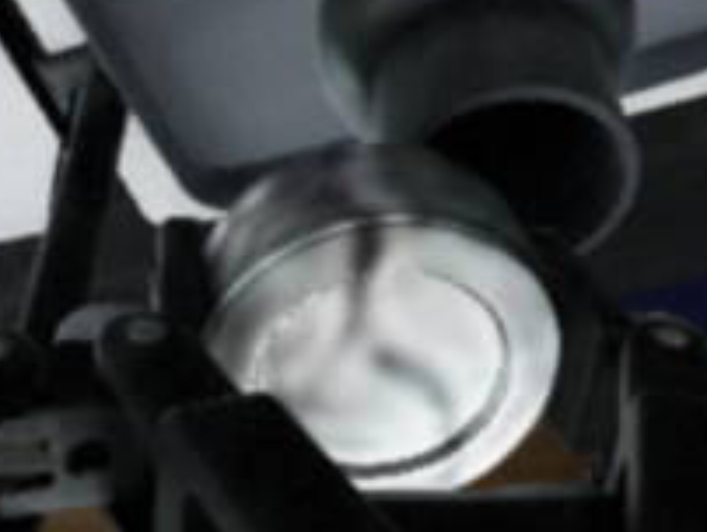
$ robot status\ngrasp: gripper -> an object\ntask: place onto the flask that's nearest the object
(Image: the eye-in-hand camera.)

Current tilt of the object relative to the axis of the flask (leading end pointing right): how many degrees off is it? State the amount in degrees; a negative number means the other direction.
-8.3
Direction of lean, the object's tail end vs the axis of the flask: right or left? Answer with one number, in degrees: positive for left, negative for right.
-8.3
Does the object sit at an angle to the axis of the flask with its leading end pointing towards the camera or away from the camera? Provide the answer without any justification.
away
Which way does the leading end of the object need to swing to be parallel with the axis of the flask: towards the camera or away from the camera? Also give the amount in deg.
14.6° towards
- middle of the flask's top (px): (513, 191)
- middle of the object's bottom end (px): (363, 295)
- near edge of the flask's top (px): (505, 86)
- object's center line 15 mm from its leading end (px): (376, 349)
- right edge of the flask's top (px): (641, 170)
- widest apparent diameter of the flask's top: 262 px
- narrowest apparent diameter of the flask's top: 190 px
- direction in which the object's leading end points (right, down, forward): [0.03, -0.39, 0.92]
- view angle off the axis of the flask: 44.6°
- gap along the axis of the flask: 22.6 mm
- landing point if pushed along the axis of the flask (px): (358, 200)
